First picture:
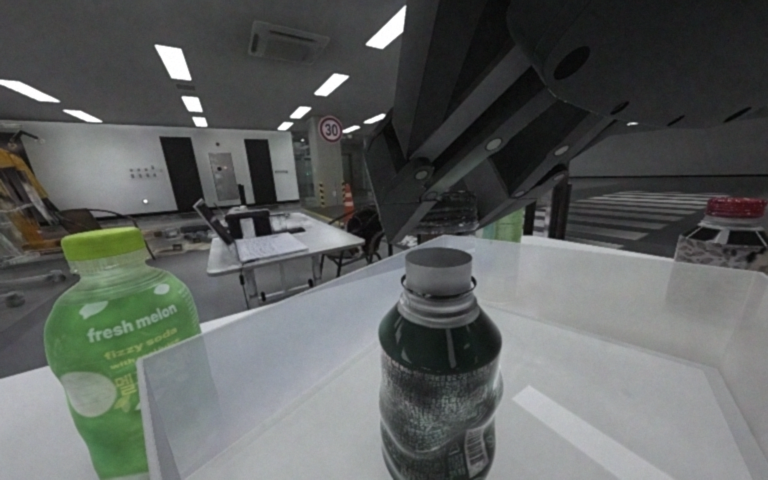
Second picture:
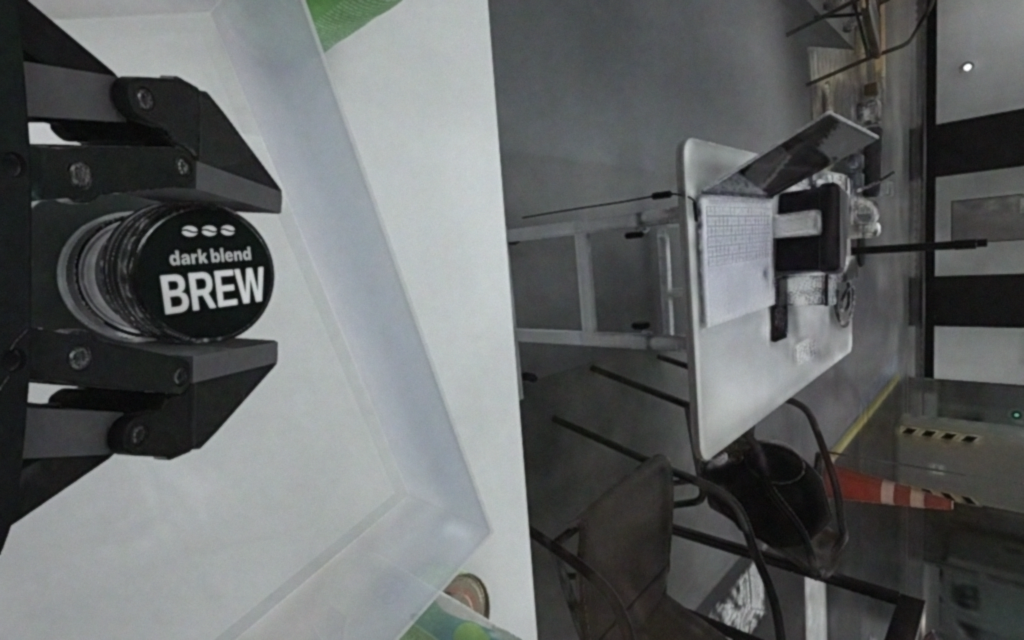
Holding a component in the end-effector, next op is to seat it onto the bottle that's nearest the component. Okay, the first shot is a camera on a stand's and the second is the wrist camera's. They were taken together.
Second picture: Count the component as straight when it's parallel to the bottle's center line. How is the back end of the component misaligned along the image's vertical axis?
Tilted down

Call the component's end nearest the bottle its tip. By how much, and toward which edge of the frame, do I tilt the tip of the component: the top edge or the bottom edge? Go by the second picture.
3° toward the bottom edge

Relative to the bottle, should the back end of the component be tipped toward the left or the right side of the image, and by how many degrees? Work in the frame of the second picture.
Toward the left side, 8 degrees

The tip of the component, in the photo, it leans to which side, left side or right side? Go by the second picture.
left
